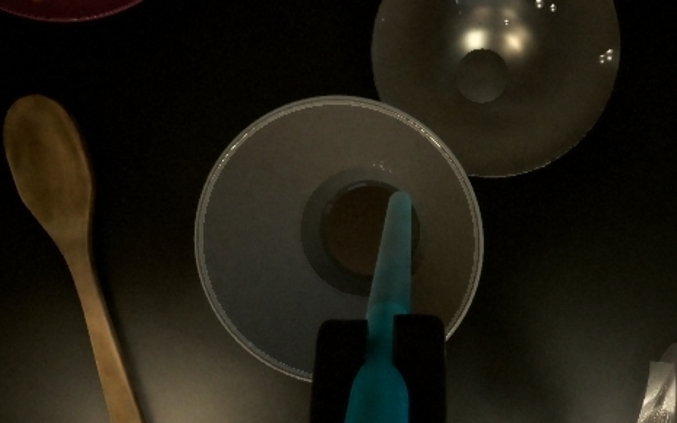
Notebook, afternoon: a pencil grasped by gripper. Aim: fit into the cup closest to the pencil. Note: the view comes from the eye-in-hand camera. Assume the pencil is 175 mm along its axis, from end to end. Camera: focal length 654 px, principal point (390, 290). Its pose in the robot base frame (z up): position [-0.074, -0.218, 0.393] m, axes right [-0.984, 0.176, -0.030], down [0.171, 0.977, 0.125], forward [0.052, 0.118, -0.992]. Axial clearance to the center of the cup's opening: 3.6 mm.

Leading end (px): (400, 201)
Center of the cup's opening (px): (337, 245)
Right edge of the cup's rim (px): (477, 245)
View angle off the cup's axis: 7°
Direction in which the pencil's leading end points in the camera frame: [0.03, -0.30, 0.95]
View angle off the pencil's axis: 10°
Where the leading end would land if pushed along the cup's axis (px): (400, 201)
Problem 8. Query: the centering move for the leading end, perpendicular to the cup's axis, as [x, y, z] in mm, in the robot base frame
[23.4, 10.5, 0.0]
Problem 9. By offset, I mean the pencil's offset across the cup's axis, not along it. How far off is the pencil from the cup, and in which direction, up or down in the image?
14.5 mm up
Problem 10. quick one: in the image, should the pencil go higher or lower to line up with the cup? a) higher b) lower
b
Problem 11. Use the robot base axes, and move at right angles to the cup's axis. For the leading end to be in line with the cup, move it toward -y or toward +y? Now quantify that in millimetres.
+y, 10.5 mm
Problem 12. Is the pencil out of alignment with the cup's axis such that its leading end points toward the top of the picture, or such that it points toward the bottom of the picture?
Up
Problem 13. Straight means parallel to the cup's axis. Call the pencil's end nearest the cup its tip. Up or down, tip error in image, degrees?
Up 10°
